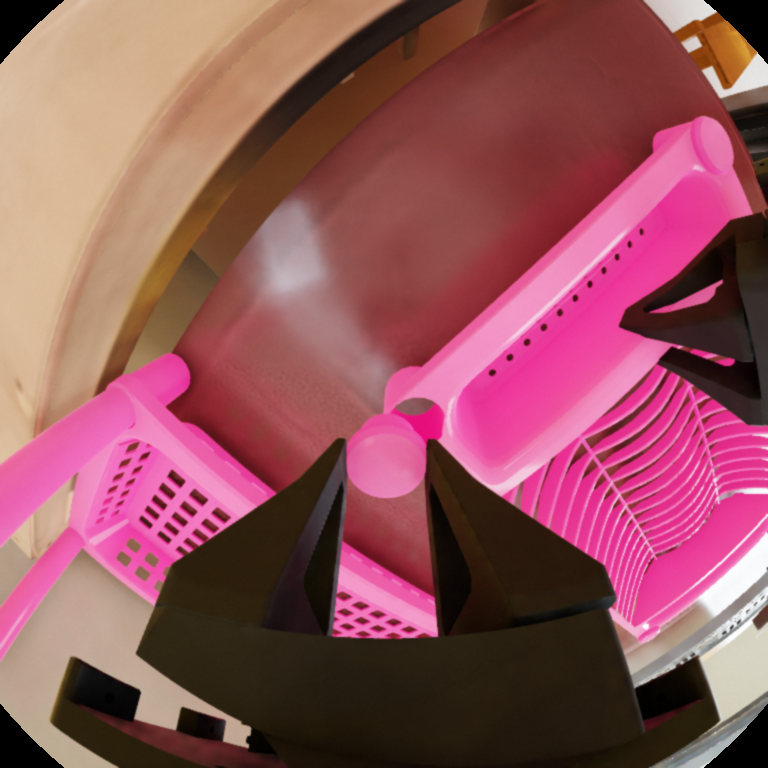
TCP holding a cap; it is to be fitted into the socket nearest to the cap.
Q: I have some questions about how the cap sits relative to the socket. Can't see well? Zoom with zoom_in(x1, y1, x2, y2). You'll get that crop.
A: zoom_in(310, 300, 510, 500)
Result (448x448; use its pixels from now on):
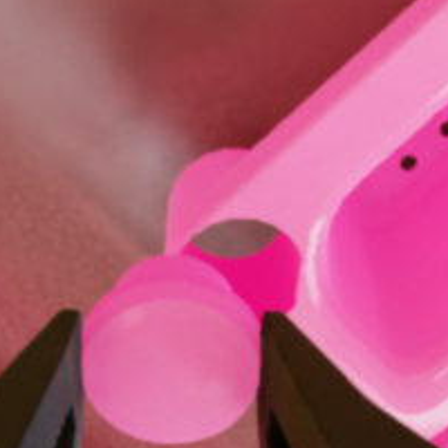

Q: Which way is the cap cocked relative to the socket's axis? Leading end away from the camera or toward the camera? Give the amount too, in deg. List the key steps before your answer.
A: If it were straight, the cap would be seen about 31° from end-on
It's seen about 30° from end-on
Its rear end leans 31 - 30 = 1° toward the camera, so its leading end points away from the camera
So: Away, 1°

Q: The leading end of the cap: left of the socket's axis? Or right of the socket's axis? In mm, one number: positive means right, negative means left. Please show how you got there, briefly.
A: Leading end at [172, 310], socket at [240, 278]
Gap along the axis ≈ 6.9 mm
Pushed straight in, it lands at [173, 291]
Its miss has a component of 66.9 px left
Scale that way ≈ 5.51 px/mm
Offset = 66.9 / 5.51 = 12.1 mm
So: -12.1

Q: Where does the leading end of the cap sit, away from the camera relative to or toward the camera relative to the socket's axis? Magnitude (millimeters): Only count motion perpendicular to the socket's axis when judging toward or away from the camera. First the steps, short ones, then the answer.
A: Leading end at [172, 310], socket at [240, 278]
Gap along the axis ≈ 6.9 mm
Pushed straight in, it lands at [173, 291]
Its miss has a component of 10.9 px away from the camera
Scale that way ≈ 4.8 px/mm
Offset = 10.9 / 4.8 = 2.3 mm
So: Away, 2.3 mm
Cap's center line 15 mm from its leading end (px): [171, 358]
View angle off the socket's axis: 29°
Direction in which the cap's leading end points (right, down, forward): [0.02, -0.36, 0.93]
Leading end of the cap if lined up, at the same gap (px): [242, 297]
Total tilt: 1°
